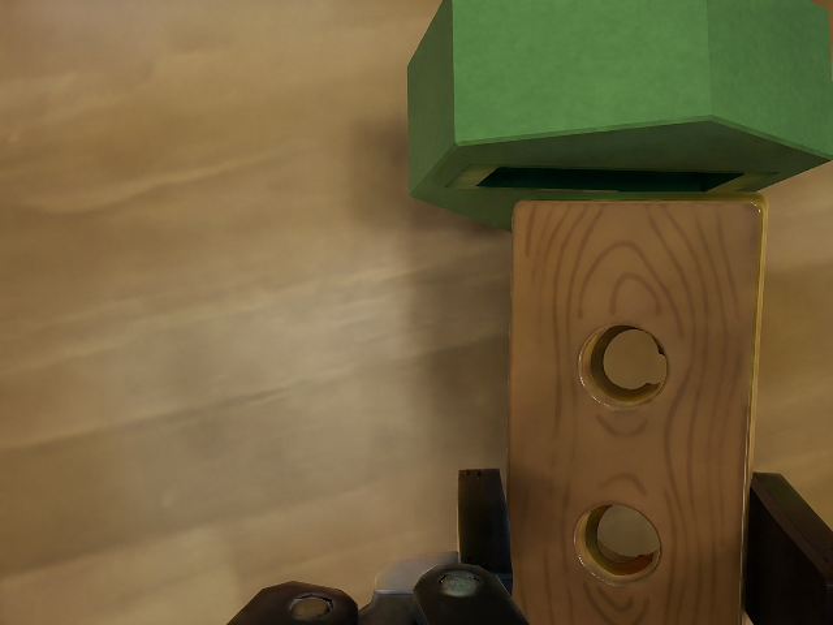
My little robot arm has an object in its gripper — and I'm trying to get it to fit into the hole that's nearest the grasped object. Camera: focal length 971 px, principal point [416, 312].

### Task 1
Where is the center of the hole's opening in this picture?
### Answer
[608, 180]
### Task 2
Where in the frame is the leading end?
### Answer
[636, 191]
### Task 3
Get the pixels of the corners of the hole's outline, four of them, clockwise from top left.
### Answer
[475, 186], [499, 165], [745, 173], [702, 193]
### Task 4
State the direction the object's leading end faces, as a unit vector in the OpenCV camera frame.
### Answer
[0.00, -0.99, -0.13]
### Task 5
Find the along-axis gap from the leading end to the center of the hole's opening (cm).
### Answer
0.66
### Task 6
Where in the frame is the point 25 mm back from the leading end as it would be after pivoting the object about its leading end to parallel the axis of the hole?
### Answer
[642, 343]
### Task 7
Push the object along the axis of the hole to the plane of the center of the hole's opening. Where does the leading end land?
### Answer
[634, 152]
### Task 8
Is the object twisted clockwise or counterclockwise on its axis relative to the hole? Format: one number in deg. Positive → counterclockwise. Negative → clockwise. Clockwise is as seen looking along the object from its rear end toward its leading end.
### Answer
36.5
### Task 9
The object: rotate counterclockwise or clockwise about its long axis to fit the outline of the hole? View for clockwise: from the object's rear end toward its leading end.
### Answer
Clockwise
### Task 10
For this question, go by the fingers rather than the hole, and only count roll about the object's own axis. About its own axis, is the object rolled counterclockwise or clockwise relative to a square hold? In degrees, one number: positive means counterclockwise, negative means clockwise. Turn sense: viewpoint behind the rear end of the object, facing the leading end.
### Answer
24.1
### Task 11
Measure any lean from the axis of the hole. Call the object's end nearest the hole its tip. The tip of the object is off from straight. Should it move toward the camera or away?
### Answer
away
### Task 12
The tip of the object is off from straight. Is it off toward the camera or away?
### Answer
toward
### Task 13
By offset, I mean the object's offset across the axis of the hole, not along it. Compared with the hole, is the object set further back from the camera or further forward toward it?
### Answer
Further forward
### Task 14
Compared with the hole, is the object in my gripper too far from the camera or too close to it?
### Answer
It's too close to the camera.
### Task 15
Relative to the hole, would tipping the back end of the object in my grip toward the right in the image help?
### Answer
Yes
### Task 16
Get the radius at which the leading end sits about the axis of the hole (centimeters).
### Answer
1.97
